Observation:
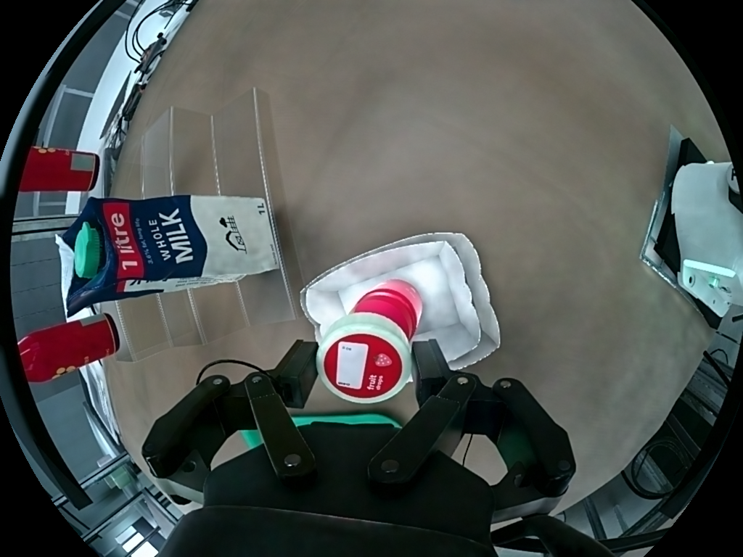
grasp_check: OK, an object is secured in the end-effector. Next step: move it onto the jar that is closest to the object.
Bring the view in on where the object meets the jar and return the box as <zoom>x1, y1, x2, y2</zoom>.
<zoom>280, 270, 440, 430</zoom>
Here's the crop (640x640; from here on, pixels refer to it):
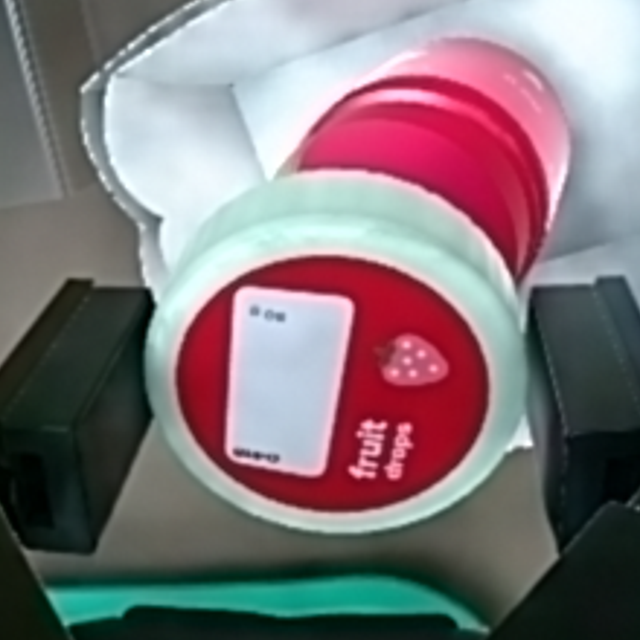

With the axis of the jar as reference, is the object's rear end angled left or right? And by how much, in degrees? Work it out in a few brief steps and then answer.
Leading end at (340, 332)
10 mm back along its center line: (336, 366)
If it were straight, that would be at (321, 359)
The difference has a component of 14.2 px right
At about 6.6 px/mm, that's 14.2 / 6.6 = 2.2 mm
Its rear end leans asin(2.2 / 10) = 13° that way, so its leading end points left
Answer: Right, 13°

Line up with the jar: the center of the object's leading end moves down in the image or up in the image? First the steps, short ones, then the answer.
Leading end at (340, 332), jar at (383, 249)
Gap along the axis ≈ 26.2 mm
Pushed straight on, it lands at (381, 273)
Its miss has a component of 23.5 px down in the image
Scale that way ≈ 5.25 px/mm
Offset = 23.5 / 5.25 = 4.5 mm
Answer: Up

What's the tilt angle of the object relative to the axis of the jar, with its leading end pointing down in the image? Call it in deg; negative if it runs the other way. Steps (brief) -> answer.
Leading end at (340, 332)
10 mm back along its center line: (336, 366)
If it were straight, that would be at (321, 359)
The difference has a component of 6.2 px down in the image
At about 6.01 px/mm, that's 6.2 / 6.01 = 1.0 mm
Its rear end leans asin(1.0 / 10) = 6° that way, so its leading end points up in the image
Answer: -6
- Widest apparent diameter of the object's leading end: 354 px
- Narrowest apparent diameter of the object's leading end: 300 px
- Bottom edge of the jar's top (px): (383, 370)
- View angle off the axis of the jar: 24°
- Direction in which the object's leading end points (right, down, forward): [0.04, -0.25, 0.97]
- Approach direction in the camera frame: [0.25, -0.15, 0.96]
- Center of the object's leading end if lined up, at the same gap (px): (342, 306)
